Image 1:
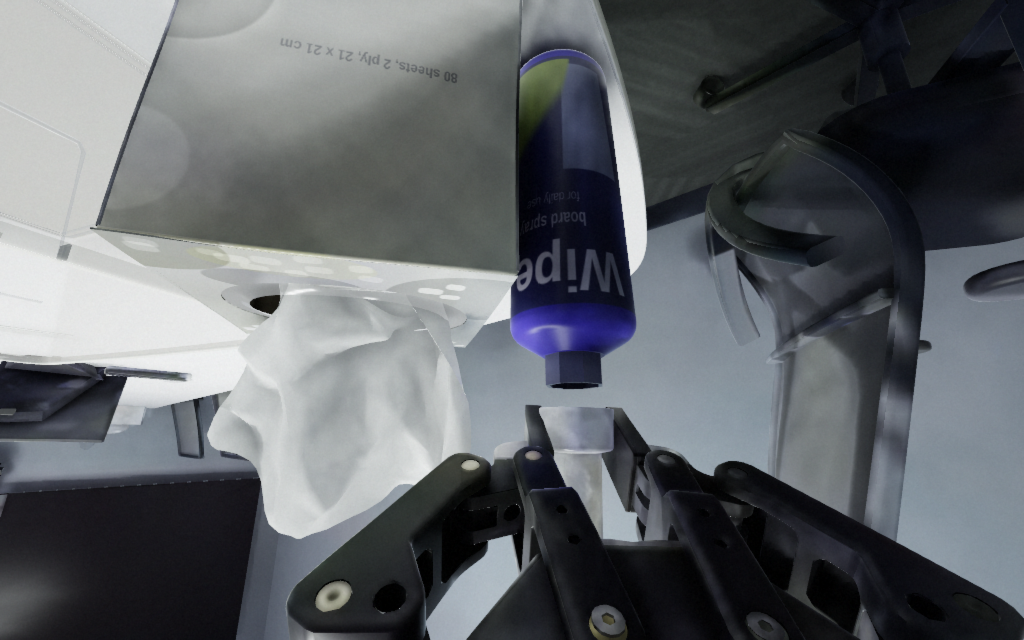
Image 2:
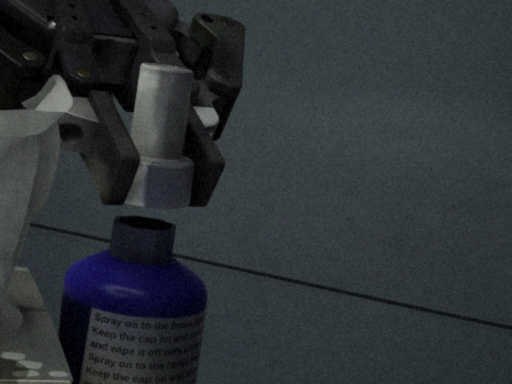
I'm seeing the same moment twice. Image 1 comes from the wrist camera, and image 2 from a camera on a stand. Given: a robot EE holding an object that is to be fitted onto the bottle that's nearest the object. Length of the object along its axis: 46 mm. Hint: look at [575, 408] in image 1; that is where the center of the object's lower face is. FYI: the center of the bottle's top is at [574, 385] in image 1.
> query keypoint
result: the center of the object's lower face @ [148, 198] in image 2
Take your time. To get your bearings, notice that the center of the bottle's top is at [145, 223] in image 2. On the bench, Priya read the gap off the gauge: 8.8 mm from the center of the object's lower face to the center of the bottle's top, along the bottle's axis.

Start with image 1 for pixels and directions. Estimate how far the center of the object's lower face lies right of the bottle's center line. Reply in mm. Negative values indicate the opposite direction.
+0.2

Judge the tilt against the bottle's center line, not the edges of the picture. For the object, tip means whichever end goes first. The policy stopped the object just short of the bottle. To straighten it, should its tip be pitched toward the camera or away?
Its tip should be pitched away from the camera.

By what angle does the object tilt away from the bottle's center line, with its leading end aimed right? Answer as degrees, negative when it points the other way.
+1.4
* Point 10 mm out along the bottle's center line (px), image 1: [575, 411]
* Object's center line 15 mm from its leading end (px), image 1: [576, 448]
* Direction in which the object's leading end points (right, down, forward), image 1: [0.02, -0.97, 0.24]
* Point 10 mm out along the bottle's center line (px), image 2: [149, 195]
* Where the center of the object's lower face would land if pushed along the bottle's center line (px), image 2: [145, 222]
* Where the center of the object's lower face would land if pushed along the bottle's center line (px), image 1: [575, 385]
